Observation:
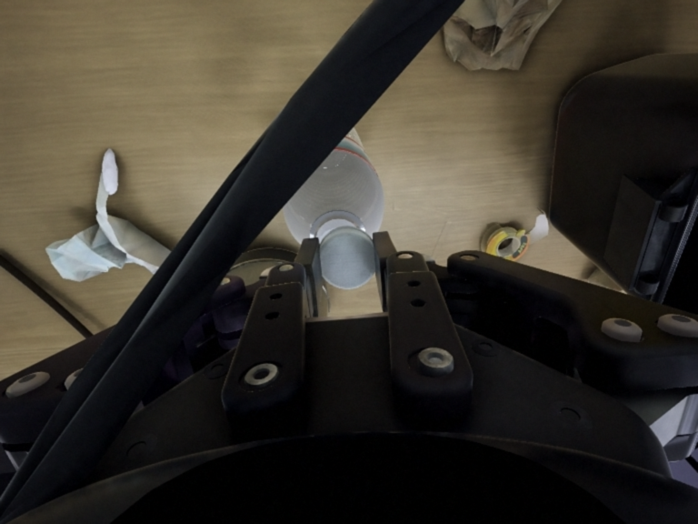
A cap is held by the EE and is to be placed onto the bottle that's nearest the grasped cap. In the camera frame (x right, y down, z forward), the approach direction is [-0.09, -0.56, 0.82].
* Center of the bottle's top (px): [339, 247]
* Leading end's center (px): [347, 254]
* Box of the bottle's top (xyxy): [316, 227, 361, 265]
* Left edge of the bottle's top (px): [316, 250]
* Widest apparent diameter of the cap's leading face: 59 px
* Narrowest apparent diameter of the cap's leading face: 55 px
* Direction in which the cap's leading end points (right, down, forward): [-0.02, -0.34, 0.94]
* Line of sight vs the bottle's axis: 32.0°
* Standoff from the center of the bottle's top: 0.0053 m
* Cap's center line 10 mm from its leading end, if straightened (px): [349, 266]
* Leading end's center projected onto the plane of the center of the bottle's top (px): [346, 248]
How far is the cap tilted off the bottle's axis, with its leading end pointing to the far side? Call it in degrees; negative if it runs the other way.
+15.1
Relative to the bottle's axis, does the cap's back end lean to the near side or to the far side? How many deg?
15.1° to the near side
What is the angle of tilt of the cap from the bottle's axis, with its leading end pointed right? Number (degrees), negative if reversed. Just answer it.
+2.5
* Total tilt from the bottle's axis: 15.3°
